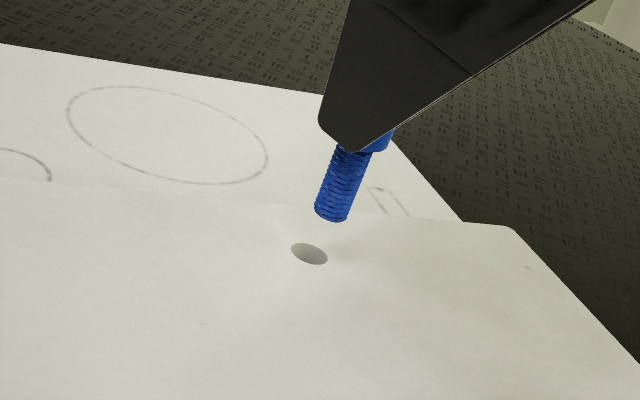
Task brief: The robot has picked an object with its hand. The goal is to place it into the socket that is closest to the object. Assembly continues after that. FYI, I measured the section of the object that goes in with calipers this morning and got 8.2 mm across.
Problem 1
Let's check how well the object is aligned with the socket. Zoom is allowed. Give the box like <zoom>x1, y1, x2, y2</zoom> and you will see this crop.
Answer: <zoom>260, 160, 430, 330</zoom>
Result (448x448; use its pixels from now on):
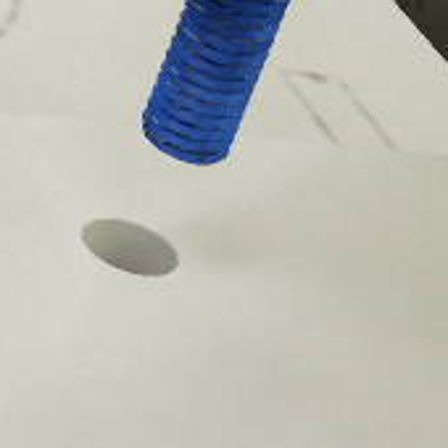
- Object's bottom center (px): (184, 136)
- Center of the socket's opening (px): (130, 245)
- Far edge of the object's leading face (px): (192, 114)
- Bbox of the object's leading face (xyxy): [139, 109, 228, 165]
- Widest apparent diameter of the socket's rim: 100 px
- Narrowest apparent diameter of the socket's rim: 48 px
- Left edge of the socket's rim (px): (83, 228)
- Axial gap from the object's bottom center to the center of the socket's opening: 12.6 mm
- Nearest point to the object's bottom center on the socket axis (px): (174, 126)
